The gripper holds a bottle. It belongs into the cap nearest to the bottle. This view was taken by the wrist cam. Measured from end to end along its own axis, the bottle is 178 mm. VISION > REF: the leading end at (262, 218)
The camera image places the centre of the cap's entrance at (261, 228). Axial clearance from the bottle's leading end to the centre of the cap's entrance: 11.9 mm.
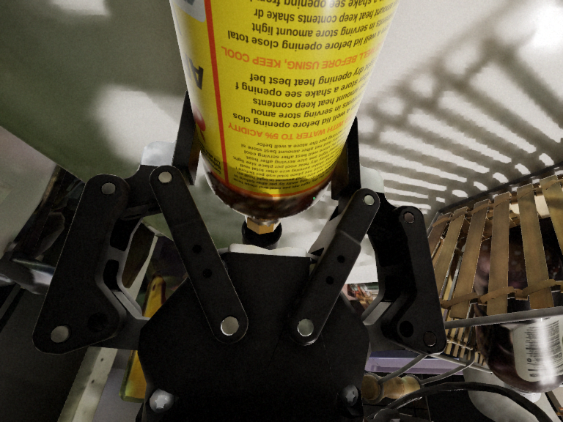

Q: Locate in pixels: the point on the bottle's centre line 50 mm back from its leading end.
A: (265, 173)
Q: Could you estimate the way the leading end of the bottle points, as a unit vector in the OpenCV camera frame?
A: [-0.10, 0.54, 0.84]
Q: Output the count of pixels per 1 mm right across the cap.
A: 1.3
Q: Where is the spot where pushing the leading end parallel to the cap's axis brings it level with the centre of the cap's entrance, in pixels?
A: (261, 227)
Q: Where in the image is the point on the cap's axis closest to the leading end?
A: (262, 220)
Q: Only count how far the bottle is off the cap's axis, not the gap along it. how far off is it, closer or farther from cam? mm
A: farther, 2 mm
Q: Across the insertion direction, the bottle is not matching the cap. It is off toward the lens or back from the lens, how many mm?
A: Back from the lens, 2 mm.
